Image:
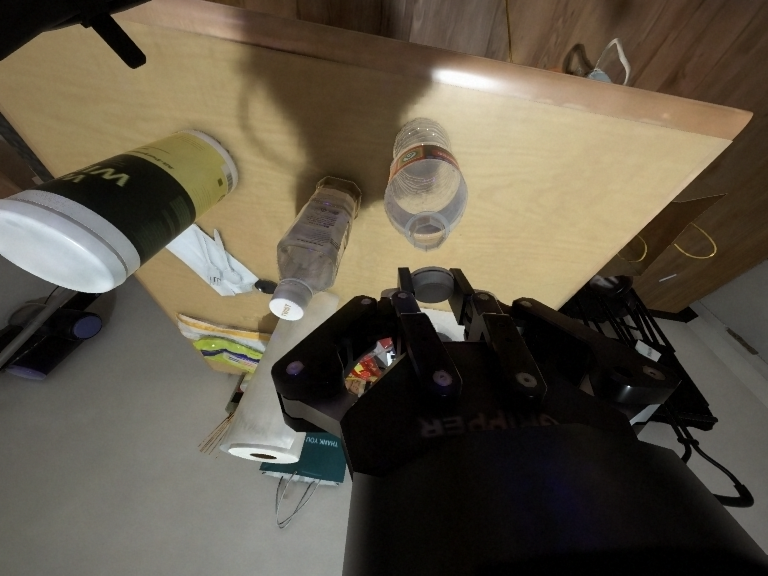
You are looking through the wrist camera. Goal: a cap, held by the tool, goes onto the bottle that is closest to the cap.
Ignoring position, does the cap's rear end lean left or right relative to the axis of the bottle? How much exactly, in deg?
2° right
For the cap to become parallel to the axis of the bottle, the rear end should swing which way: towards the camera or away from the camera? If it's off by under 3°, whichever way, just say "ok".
towards
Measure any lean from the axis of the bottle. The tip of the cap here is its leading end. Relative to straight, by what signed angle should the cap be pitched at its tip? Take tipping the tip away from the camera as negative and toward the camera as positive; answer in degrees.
-9°
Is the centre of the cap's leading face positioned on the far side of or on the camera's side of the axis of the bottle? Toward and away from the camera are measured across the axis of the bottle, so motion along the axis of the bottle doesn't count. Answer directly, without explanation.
far side
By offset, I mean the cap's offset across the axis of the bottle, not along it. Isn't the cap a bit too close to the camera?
No
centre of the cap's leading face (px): (430, 279)
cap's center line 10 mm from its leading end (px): (431, 291)
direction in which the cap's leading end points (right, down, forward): [0.02, -0.81, 0.59]
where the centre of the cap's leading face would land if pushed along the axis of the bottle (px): (428, 256)
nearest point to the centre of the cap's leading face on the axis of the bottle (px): (429, 260)
